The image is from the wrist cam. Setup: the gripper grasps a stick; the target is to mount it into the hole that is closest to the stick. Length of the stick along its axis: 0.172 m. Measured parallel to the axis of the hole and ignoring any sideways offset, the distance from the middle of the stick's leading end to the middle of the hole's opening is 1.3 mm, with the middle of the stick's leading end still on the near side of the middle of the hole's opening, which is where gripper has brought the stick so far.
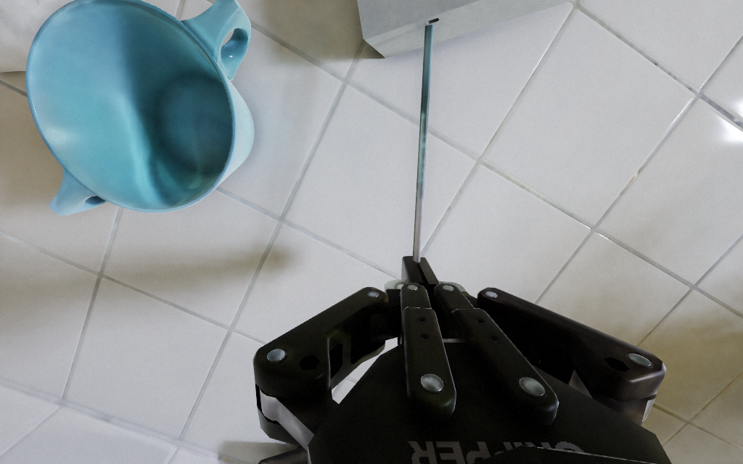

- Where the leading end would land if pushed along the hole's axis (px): [429, 23]

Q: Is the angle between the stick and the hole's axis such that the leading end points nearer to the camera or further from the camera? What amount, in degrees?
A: 11.9° further

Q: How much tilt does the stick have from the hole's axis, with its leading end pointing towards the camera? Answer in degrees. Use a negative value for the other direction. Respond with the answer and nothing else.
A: -11.9

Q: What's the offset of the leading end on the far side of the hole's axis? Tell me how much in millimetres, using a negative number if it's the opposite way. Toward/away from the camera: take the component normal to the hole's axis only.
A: +2
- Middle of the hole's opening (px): [432, 21]
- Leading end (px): [429, 26]

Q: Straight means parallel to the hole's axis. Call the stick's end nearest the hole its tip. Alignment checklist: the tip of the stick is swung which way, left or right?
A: right
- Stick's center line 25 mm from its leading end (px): [426, 77]
